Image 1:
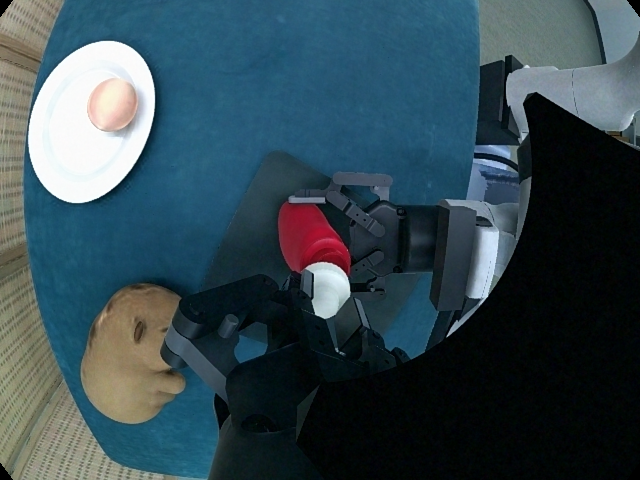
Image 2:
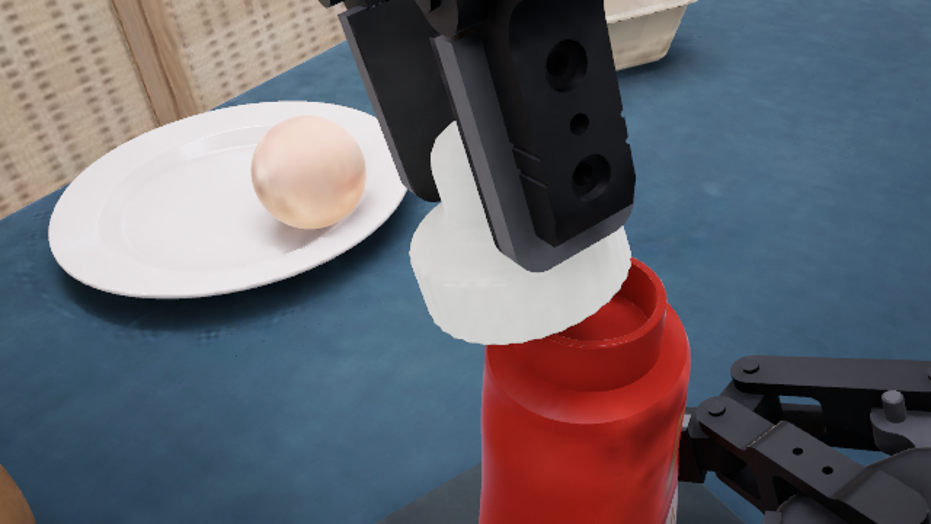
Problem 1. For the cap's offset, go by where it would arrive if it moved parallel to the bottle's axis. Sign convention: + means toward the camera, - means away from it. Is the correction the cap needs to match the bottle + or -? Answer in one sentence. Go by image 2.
The correction is -.
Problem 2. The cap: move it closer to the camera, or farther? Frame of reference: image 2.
Farther
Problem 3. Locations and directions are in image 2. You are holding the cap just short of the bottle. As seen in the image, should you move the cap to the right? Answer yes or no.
Yes
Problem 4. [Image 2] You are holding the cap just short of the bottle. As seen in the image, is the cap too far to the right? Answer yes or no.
No
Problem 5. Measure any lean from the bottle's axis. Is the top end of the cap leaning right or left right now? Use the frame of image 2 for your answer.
Left
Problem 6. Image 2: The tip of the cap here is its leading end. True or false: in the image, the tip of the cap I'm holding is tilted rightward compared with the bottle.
True
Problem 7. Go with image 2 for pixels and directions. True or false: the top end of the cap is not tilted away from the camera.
False
